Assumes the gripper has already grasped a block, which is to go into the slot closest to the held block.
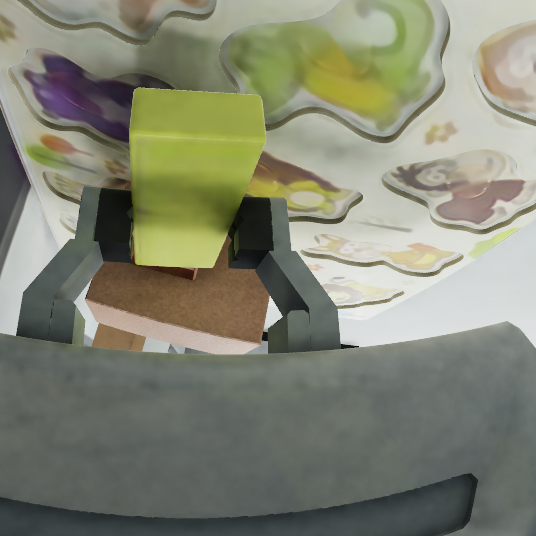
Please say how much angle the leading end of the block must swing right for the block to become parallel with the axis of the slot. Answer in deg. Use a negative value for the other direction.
0
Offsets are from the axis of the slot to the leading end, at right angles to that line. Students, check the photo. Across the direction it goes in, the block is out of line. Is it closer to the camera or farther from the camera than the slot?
Closer
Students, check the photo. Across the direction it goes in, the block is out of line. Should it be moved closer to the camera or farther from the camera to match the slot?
Farther
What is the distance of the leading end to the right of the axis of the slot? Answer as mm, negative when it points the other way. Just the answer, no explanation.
4
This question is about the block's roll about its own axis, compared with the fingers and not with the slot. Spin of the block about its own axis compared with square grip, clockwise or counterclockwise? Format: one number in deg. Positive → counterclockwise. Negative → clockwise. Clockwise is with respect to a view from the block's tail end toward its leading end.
1
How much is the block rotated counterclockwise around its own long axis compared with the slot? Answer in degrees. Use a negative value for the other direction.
13
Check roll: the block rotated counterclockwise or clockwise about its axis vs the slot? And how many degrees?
counterclockwise, 13 degrees
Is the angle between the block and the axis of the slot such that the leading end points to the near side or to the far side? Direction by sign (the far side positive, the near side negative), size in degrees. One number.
-1
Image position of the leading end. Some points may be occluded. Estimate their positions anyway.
(174, 251)
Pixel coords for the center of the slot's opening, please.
(162, 255)
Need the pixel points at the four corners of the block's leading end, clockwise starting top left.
(136, 233), (213, 237), (213, 269), (134, 265)
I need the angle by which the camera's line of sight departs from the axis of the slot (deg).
18 degrees
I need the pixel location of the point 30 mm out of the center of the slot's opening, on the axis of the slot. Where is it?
(166, 229)
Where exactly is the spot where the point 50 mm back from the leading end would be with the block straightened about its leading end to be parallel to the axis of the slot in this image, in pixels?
(186, 195)
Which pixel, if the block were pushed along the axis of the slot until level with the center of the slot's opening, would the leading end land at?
(172, 261)
